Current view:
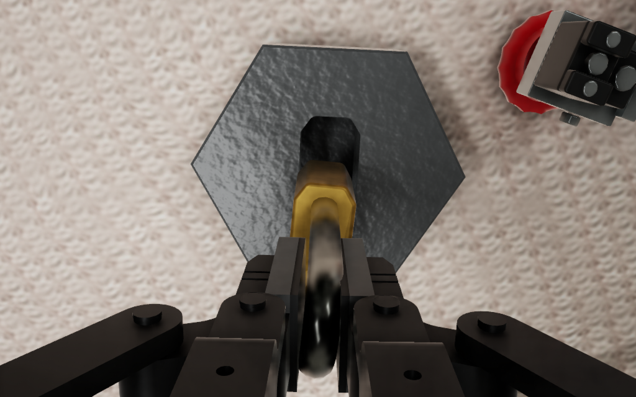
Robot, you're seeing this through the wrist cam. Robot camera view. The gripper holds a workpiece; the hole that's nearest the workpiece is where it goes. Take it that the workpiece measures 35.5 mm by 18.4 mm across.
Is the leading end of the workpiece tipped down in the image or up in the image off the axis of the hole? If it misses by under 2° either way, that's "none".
none

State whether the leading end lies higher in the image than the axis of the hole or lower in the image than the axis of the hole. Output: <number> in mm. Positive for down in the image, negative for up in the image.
13.0

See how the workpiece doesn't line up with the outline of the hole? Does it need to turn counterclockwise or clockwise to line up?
counterclockwise

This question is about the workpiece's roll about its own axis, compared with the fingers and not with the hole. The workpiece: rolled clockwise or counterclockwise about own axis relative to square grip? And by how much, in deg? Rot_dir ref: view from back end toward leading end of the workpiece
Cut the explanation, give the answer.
5° clockwise

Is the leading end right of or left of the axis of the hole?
left

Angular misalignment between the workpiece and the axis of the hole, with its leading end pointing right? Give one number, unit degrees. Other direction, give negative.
0

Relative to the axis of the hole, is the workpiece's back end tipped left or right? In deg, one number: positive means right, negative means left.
0

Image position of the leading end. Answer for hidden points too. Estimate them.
(320, 210)

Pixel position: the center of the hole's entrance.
(328, 171)

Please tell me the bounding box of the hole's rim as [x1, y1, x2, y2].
[297, 116, 359, 223]

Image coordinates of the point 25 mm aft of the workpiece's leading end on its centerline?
(320, 235)

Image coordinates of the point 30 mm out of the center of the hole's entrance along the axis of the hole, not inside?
(330, 192)

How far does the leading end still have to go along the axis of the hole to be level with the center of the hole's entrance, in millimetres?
Can't tell exactly from nearly end-on: about 0 to 13 mm. A look from the side would settle it.

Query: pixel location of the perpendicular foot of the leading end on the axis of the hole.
(328, 173)

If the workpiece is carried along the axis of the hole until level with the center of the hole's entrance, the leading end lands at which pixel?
(320, 207)

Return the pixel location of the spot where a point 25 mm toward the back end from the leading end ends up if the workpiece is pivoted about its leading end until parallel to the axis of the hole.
(321, 233)
